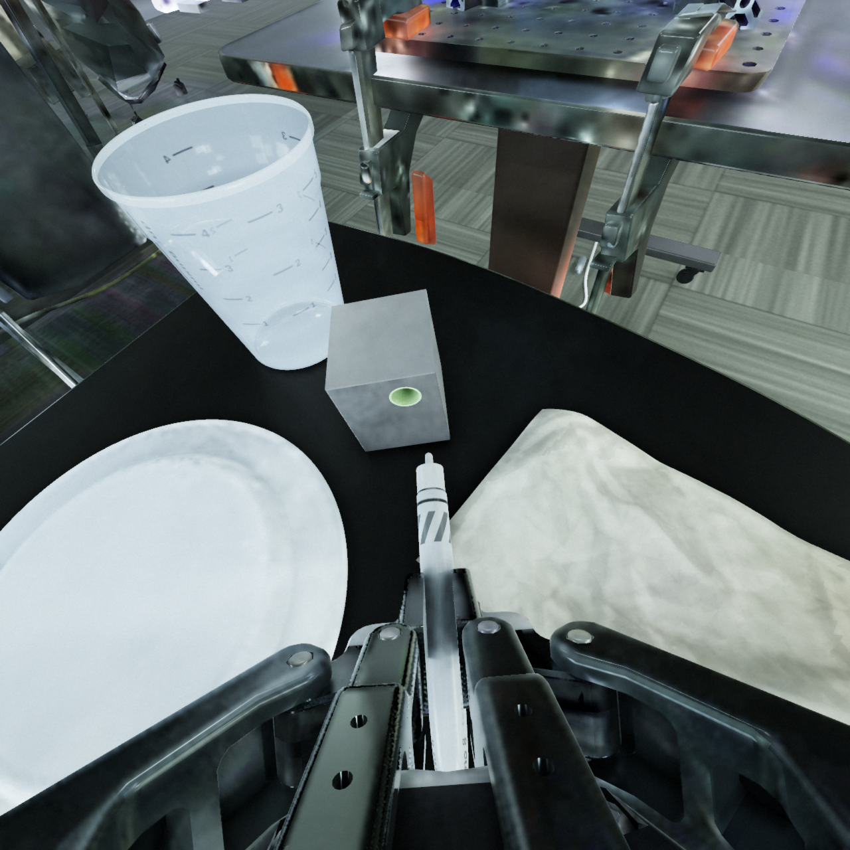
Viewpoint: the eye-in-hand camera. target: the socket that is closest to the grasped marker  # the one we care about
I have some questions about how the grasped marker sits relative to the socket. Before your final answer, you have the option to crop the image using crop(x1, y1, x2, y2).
crop(300, 330, 560, 590)
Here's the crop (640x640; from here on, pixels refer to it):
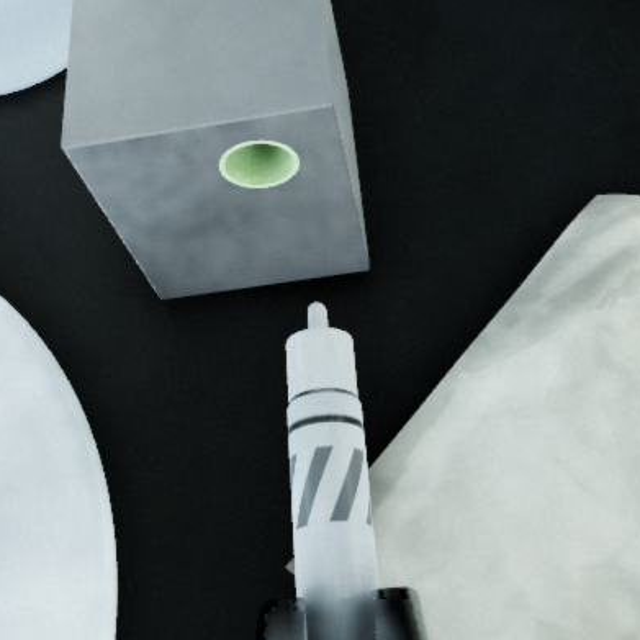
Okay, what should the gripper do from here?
Move the grasped marker 8 mm left and 5 mm to the near side. Then guide it straight in.
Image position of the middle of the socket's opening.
(259,165)
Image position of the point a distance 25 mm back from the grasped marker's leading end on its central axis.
(327,445)
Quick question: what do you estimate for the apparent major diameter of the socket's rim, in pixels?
70
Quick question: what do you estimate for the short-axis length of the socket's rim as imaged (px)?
41
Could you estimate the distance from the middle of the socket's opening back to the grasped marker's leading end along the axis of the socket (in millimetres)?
26
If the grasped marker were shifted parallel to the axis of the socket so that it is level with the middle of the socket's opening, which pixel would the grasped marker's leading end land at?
(305,178)
